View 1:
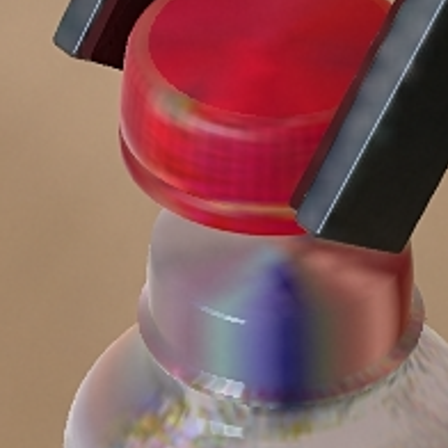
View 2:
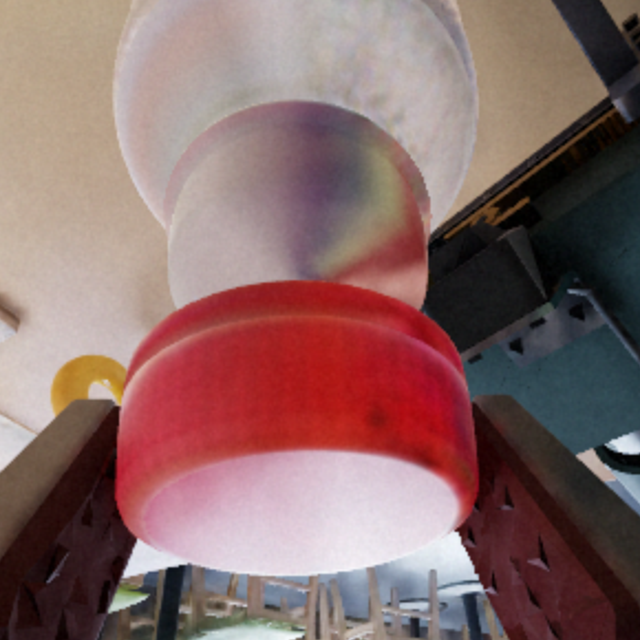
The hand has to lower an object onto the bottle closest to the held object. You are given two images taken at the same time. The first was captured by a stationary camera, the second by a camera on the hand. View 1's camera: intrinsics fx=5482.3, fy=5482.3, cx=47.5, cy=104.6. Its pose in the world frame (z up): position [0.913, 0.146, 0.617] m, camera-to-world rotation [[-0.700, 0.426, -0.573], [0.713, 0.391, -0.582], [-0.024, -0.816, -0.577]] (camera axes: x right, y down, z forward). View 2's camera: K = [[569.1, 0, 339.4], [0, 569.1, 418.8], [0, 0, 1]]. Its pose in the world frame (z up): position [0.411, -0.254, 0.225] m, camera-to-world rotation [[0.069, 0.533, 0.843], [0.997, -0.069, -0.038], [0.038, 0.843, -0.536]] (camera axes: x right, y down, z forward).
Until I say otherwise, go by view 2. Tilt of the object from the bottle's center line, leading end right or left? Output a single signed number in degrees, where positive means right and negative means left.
-1
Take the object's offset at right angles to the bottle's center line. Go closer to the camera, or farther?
Closer.
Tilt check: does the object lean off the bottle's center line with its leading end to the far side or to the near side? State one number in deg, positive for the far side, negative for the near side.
0
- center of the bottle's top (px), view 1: (280, 239)
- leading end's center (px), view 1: (271, 145)
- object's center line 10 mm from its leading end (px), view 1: (272, 85)
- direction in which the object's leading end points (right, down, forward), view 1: [0.01, 0.80, 0.59]
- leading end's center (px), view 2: (298, 398)
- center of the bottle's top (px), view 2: (299, 294)
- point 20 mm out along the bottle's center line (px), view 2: (299, 414)
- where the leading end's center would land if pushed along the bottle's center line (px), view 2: (298, 302)
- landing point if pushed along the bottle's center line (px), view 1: (271, 243)
